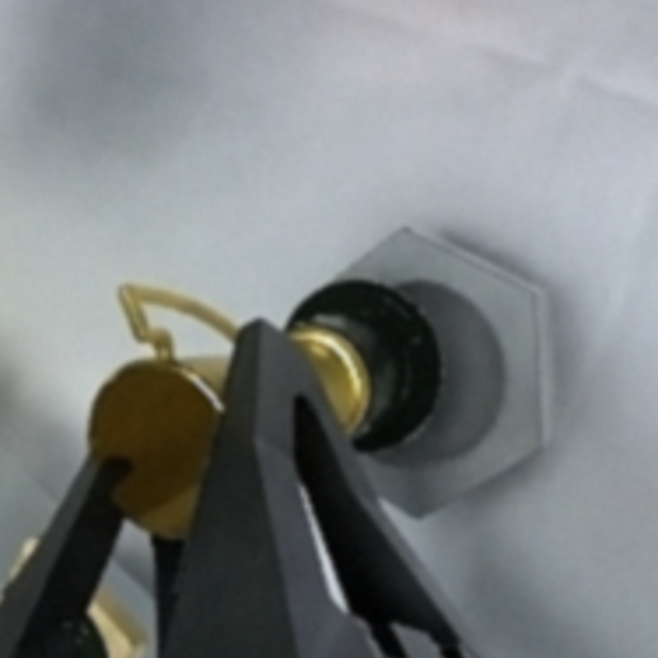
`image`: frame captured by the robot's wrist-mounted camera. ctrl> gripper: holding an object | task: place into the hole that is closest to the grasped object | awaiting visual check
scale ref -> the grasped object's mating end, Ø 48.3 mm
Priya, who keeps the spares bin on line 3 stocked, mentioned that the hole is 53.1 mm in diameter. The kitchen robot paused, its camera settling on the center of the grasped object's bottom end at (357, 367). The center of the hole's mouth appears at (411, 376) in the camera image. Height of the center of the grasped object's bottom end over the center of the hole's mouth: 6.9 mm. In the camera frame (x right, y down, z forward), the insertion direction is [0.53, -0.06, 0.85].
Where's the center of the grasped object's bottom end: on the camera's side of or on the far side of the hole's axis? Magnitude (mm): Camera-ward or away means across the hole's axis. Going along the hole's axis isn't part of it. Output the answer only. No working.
12.3 mm to the far side

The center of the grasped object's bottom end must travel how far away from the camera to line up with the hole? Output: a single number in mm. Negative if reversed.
-12.3

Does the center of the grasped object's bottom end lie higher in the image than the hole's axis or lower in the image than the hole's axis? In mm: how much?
6.0 mm higher

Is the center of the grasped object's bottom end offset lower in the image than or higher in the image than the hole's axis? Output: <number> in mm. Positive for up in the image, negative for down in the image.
6.0

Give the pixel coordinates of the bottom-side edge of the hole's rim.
(434, 469)

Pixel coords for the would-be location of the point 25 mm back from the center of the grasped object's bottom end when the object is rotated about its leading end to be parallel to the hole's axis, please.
(320, 375)

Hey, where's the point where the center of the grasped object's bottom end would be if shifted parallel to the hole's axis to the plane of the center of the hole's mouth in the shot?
(366, 365)
